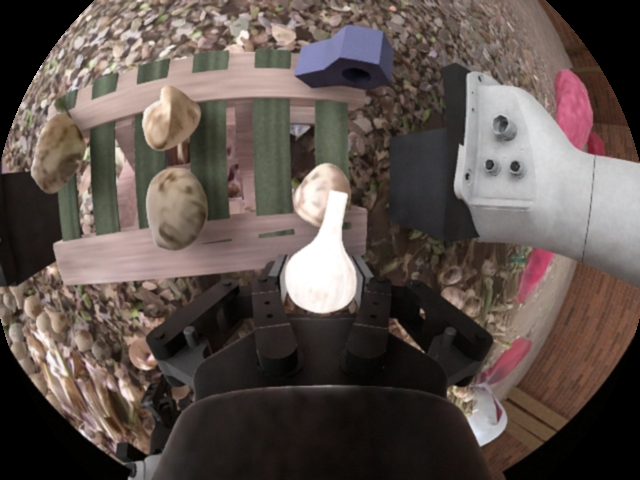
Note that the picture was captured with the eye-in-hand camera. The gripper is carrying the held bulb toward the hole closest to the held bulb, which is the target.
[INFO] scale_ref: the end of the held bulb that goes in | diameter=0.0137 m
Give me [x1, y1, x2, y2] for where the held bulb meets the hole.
[230, 60, 510, 340]
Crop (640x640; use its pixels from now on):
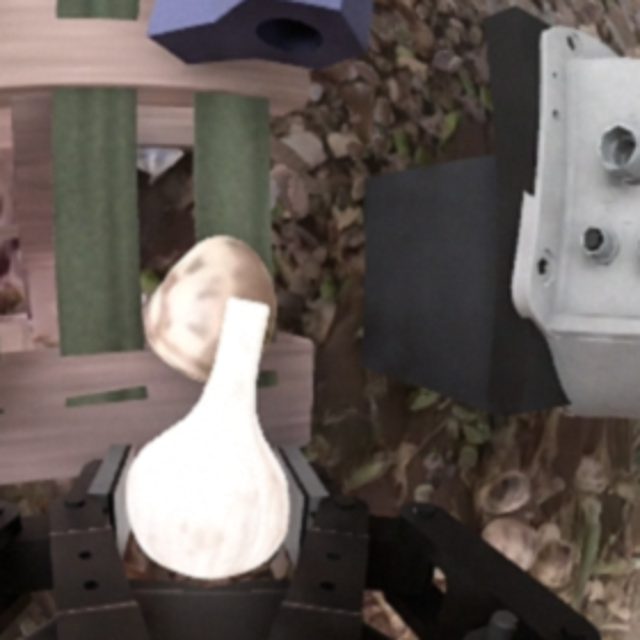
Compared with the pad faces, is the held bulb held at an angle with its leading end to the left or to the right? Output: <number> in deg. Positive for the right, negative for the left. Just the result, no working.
10
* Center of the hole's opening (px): (289,35)
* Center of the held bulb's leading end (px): (249,300)
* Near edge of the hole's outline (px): (291,19)
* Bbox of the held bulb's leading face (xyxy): [228, 296, 270, 305]
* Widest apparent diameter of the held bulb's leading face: 43 px
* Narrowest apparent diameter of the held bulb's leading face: 0 px
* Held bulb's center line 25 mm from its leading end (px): (231,392)
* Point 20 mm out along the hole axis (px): (278,94)
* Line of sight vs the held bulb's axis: 90°
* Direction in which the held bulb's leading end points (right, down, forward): [0.19, -0.96, -0.22]
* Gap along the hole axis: 78.5 mm
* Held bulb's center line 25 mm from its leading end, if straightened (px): (231,392)
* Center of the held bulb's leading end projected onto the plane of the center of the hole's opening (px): (297,37)
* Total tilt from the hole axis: 1°
